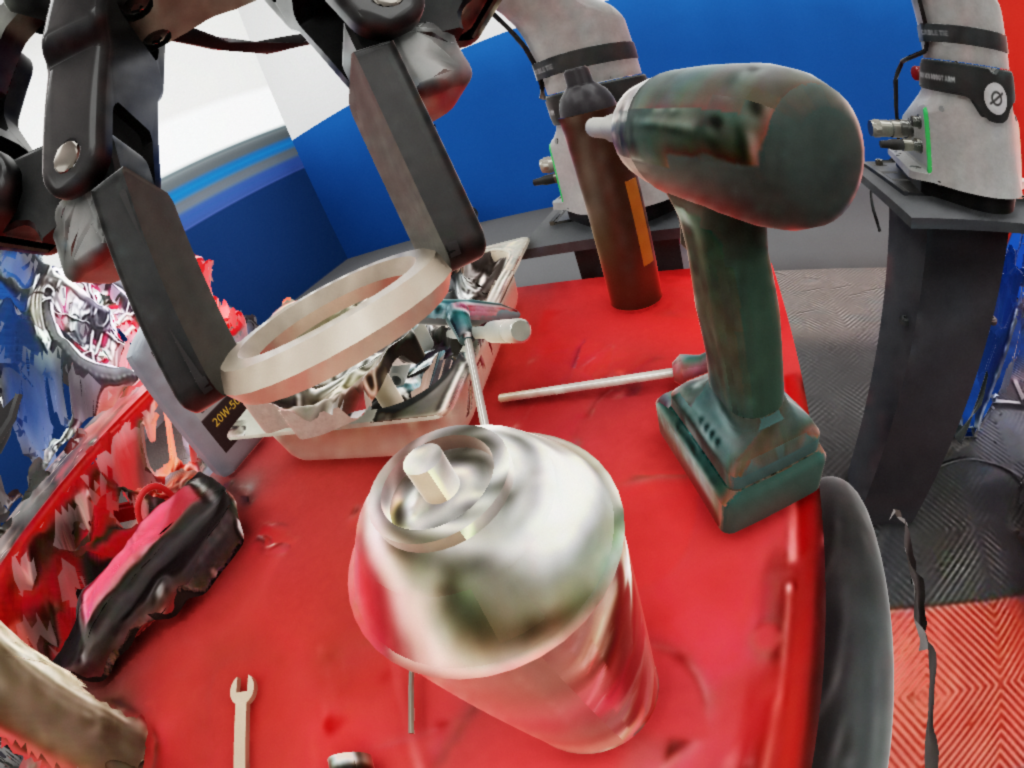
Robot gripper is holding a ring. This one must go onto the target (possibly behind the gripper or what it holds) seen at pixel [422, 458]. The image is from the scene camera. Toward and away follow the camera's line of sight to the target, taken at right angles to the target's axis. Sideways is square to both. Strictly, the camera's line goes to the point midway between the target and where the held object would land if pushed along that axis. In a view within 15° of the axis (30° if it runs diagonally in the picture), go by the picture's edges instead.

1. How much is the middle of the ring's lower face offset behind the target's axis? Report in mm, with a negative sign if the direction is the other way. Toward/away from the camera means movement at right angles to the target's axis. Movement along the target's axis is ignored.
2.8

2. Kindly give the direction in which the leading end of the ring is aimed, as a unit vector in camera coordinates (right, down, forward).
[0.33, 0.81, 0.48]

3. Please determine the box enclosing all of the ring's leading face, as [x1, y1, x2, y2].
[234, 275, 454, 409]

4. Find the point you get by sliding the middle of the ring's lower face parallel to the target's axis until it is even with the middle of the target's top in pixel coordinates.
(413,453)

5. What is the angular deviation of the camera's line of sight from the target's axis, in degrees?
53°

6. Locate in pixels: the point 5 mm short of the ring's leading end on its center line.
(325,304)

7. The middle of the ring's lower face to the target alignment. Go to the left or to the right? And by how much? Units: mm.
Right, 0.9 mm

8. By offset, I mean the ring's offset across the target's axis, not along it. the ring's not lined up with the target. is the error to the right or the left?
to the left

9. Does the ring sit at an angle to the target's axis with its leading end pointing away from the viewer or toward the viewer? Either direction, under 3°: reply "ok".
Toward

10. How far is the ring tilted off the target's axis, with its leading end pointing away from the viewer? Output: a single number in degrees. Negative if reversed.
-4

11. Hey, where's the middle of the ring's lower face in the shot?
(339,332)
